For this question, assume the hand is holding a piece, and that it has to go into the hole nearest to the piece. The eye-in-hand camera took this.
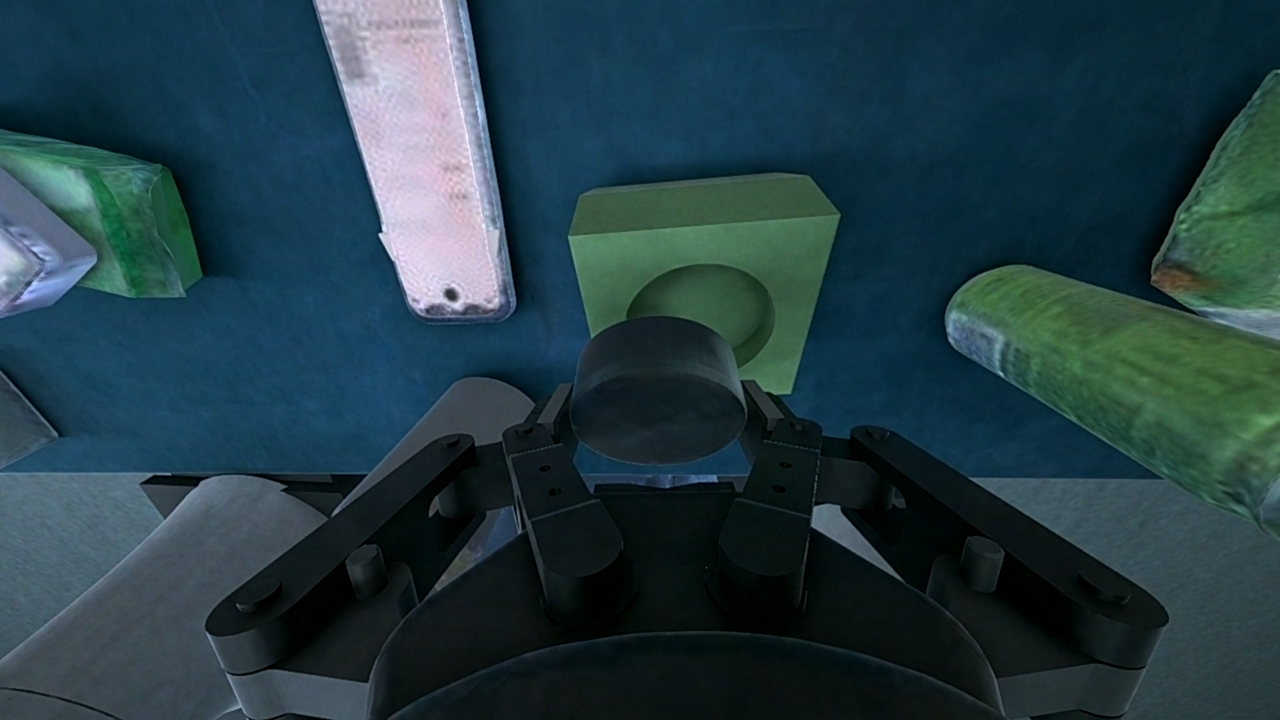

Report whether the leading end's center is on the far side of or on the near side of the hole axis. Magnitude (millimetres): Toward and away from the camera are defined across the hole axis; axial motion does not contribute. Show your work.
Leading end at (656, 373), hole at (699, 329)
Gap along the axis ≈ 30.2 mm
Pushed straight in, it lands at (654, 323)
Its miss has a component of 10.0 px to the near side
Scale that way ≈ 1.72 px/mm
Offset = 10.0 / 1.72 = 5.8 mm
Answer: Near side, 5.8 mm
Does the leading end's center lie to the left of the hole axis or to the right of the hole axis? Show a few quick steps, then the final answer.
Leading end at (656, 373), hole at (699, 329)
Gap along the axis ≈ 30.2 mm
Pushed straight in, it lands at (654, 323)
Its miss has a component of 43.7 px left
Scale that way ≈ 2.25 px/mm
Offset = 43.7 / 2.25 = 19.4 mm
Answer: Left
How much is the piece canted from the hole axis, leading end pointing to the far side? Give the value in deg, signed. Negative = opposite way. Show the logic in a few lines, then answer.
If it were straight, the piece would be seen about 46° from end-on
It's seen about 51° from end-on
Its tail end leans 51 - 46 = 5° to the far side, so its leading end points to the near side
Answer: -5
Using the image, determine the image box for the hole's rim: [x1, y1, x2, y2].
[624, 263, 775, 379]
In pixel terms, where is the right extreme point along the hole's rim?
(775, 321)
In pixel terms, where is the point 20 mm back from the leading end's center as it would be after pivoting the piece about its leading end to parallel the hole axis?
(657, 414)
